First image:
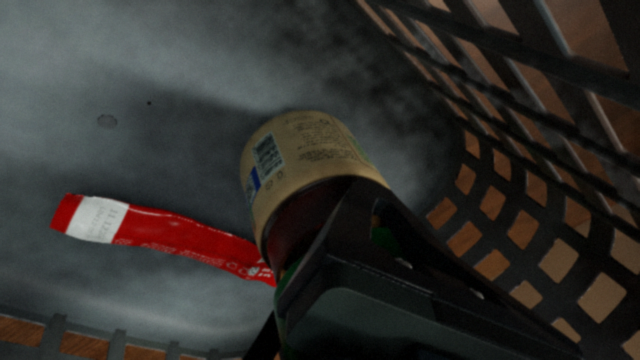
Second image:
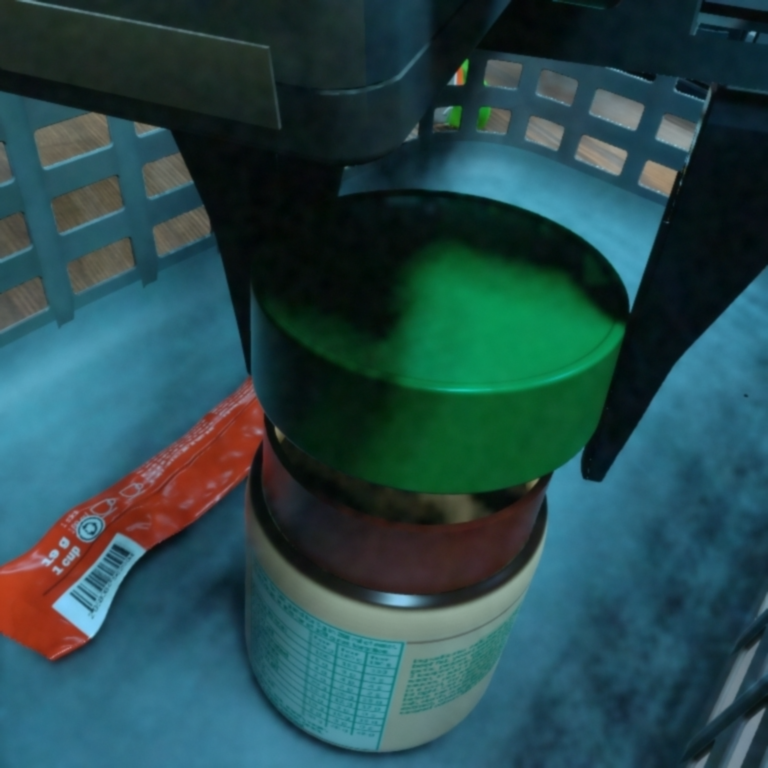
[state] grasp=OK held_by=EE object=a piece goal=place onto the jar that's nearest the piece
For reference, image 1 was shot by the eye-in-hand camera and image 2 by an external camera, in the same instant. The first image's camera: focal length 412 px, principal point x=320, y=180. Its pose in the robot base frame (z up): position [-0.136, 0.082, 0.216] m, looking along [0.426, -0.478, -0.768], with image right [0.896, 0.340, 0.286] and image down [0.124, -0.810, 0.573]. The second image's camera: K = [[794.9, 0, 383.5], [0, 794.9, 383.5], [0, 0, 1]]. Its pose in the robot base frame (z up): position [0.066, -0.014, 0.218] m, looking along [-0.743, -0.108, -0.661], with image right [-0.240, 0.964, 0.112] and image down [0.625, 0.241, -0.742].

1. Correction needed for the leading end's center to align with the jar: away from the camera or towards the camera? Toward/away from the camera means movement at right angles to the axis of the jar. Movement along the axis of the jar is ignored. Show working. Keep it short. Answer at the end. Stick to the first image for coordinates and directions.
The first image: leading end at x=357, y=288, jar at x=346, y=267
The second image: leading end at x=427, y=366, jar at x=413, y=413
Let g be the gap along the axis, d the offset away from the first image's camera, and s the offset to the right in the first image
s ≈ 0.4 mm
In the first image it looks 9.2 mm out along the axis: 0.79 g + 0.61 d = 9.2
In the second image it looks 9.1 mm out along the axis: 0.73 g - 0.38 d - 0.56 s = 9.1
Solving: g = 12.3 mm, d = -0.9 mm
=> away
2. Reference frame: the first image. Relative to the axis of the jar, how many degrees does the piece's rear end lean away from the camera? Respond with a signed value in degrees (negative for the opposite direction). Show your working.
If it were straight, the piece would be seen about 55° from end-on
It's seen about 56° from end-on
Its rear end leans 56 - 55 = 1° away from the camera, so its leading end points towards the camera
=> 1
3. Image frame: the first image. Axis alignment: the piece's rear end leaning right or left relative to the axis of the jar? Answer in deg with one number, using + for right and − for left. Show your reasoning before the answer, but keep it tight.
Leading end at x=357, y=288
10 mm back along its center line: x=366, y=310
If it were straight, that would be at x=367, y=310
The difference has a component of 1.5 px left
At about 2.72 px/mm, that's 1.5 / 2.72 = 0.6 mm
Its rear end leans asin(0.6 / 10) = 3° that way, so its leading end points right
=> -3
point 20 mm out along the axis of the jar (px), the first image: x=364, y=306
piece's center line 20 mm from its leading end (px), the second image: x=440, y=275
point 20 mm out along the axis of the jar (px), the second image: x=428, y=334
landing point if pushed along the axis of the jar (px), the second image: x=418, y=413
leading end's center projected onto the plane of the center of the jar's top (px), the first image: x=347, y=265
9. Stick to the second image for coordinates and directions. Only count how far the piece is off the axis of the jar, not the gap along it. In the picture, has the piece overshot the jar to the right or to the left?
It has overshot to the right.
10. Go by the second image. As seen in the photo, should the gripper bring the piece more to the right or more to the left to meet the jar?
It should bring it more to the left.
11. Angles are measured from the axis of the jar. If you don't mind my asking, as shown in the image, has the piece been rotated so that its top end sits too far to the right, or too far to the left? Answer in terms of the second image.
Its top end sits 2° too far to the left.
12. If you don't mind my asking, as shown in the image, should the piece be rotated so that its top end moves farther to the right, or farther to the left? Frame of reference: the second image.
Its top end should move 2° farther to the right.
